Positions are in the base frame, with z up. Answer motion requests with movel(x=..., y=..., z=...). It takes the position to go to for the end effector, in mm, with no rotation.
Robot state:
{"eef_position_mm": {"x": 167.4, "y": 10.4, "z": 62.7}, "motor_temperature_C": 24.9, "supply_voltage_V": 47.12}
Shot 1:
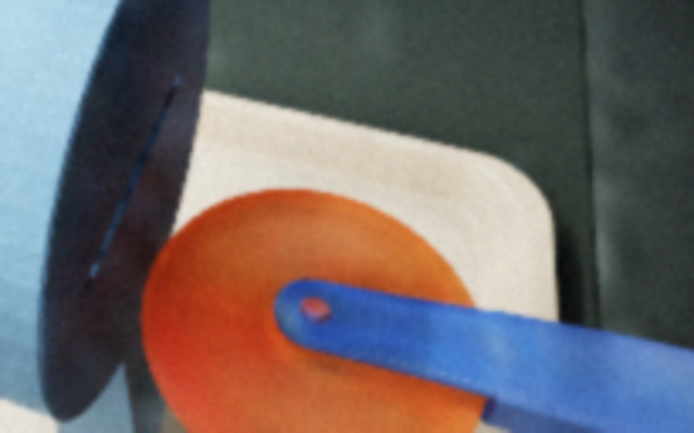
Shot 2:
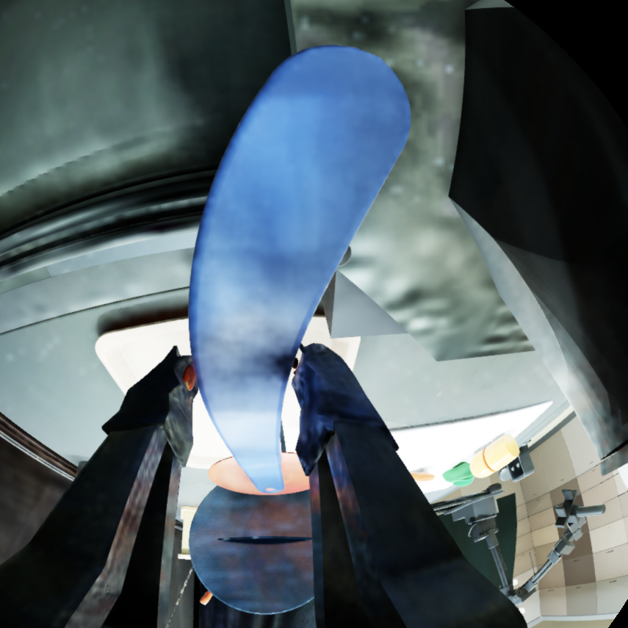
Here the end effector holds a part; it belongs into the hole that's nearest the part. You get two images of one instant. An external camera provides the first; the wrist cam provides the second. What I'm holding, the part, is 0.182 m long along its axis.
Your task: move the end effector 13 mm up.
movel(x=167.4, y=10.4, z=75.7)
